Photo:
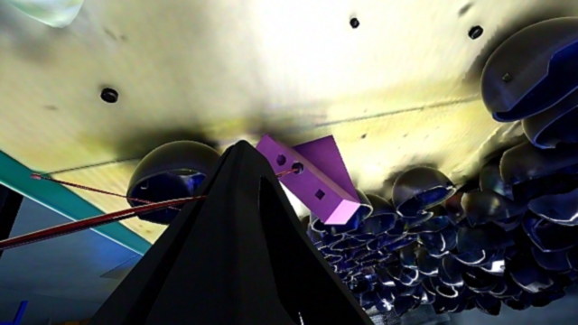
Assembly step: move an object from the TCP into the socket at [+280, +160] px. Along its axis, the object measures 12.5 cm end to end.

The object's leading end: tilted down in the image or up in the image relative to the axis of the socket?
Up

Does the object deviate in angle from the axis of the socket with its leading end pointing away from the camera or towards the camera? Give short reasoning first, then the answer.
Leading end at (299, 167)
50 mm back along its center line: (263, 176)
If it were straight, that would be at (239, 142)
The difference has a component of 31.3 px towards the camera
At about 2.2 px/mm, that's 31.3 / 2.2 = 14.2 mm
Its rear end leans asin(14.2 / 50) = 16° that way, so its leading end points away from the camera
=> Away

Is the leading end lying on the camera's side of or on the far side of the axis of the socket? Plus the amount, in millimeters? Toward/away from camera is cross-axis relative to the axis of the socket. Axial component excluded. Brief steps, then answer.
Leading end at (299, 167), socket at (280, 160)
Gap along the axis ≈ 15.0 mm
Pushed straight in, it lands at (310, 171)
Its miss has a component of 31.9 px towards the camera
Scale that way ≈ 1.45 px/mm
Offset = 31.9 / 1.45 = 22.0 mm
=> Camera's side, 22.0 mm

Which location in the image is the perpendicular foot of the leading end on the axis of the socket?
(267, 154)
